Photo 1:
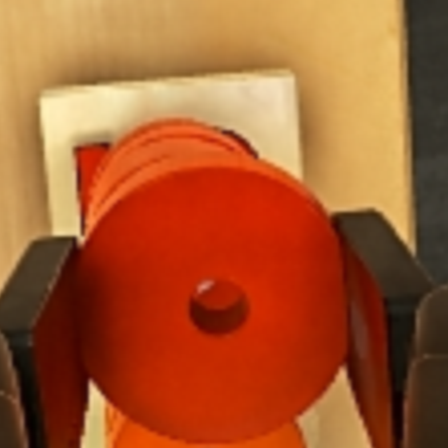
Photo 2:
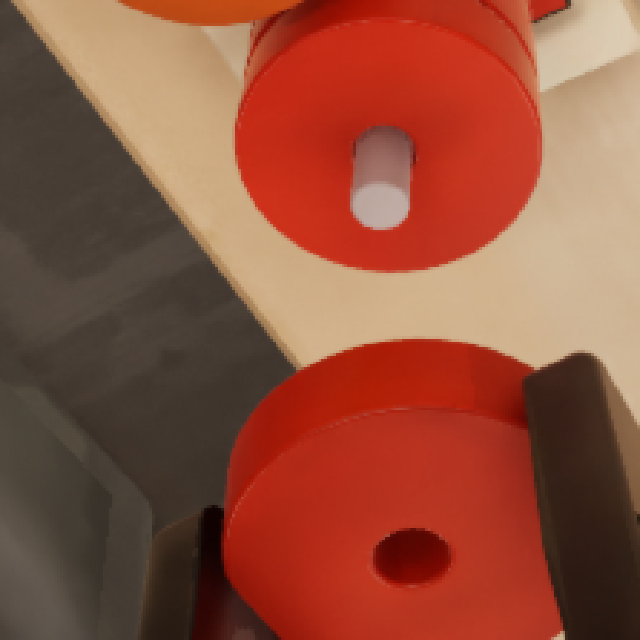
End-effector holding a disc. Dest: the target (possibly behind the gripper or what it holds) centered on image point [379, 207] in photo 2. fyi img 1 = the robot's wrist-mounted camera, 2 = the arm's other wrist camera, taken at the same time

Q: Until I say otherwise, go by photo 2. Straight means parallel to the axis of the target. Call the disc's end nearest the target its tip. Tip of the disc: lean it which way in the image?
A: Right
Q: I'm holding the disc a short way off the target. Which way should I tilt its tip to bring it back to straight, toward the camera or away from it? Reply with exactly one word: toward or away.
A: toward
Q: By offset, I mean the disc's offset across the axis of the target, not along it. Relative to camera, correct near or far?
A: Near
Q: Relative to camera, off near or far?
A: Far
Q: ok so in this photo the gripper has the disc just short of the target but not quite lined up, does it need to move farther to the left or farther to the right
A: farther to the left
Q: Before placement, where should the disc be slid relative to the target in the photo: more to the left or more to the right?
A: It should be slid more to the left.
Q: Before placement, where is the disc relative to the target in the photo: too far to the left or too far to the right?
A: It's too far to the right.
